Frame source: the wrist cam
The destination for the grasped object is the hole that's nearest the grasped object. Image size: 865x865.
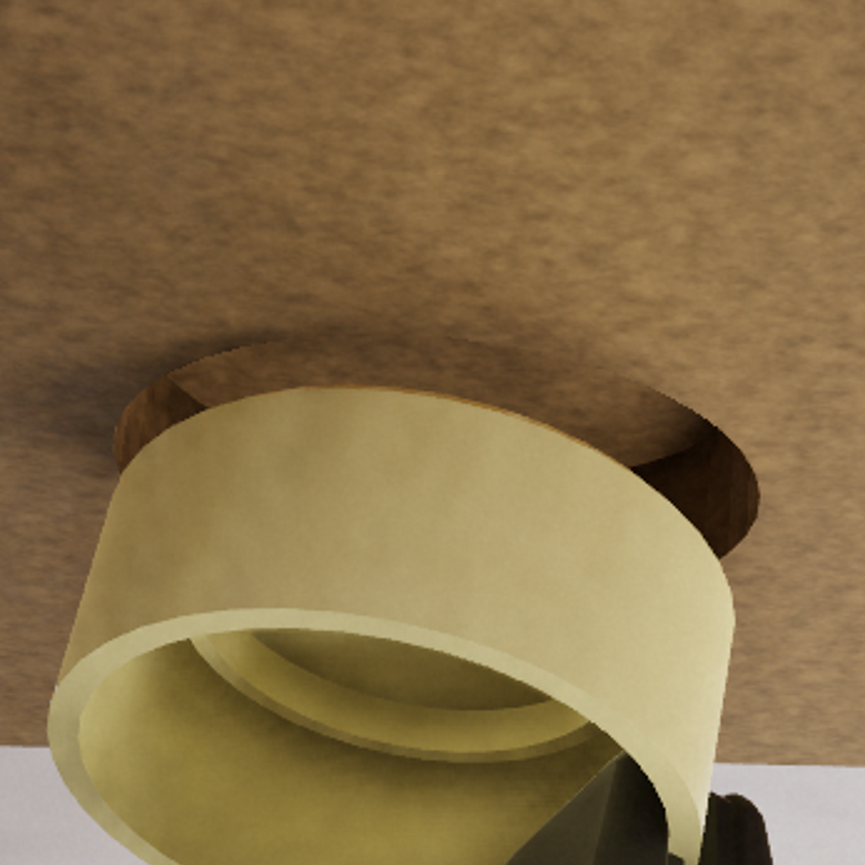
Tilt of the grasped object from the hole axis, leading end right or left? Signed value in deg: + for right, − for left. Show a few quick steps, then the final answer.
Leading end at (422, 568)
10 mm back along its center line: (383, 742)
If it were straight, that would be at (402, 761)
The difference has a component of 20.9 px left
At about 21.09 px/mm, that's 20.9 / 21.09 = 1.0 mm
Its rear end leans asin(1.0 / 10) = 6° that way, so its leading end points right
Final answer: 6
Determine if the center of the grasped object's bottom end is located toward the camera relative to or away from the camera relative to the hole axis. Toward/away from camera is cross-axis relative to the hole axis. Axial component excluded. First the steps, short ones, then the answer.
Leading end at (422, 568), hole at (435, 483)
Gap along the axis ≈ 6.2 mm
Pushed straight in, it lands at (433, 454)
Its miss has a component of 28.4 px toward the camera
Scale that way ≈ 8.22 px/mm
Offset = 28.4 / 8.22 = 3.5 mm
Final answer: Toward
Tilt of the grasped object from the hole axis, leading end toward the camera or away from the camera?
Away
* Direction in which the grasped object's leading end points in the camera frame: [0.18, -0.80, 0.57]
